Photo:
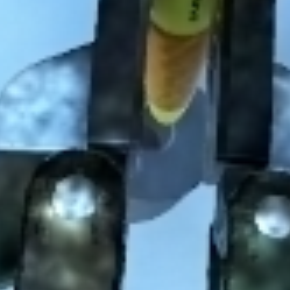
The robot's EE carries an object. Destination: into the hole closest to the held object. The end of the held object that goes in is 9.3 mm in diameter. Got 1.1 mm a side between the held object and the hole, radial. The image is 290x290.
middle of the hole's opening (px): (149, 128)
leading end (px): (166, 114)
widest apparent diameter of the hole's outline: 47 px
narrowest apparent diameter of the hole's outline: 43 px
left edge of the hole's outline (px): (125, 126)
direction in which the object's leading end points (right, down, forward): [-0.08, 0.36, 0.93]
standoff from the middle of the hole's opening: 0.018 m
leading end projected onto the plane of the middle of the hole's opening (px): (148, 137)
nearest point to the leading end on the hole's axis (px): (166, 104)
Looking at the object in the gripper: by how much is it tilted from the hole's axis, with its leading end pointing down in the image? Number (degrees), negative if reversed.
+1
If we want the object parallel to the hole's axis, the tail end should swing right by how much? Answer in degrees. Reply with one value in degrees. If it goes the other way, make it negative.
+11
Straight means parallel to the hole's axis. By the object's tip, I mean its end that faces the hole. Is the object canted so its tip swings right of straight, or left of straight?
Right
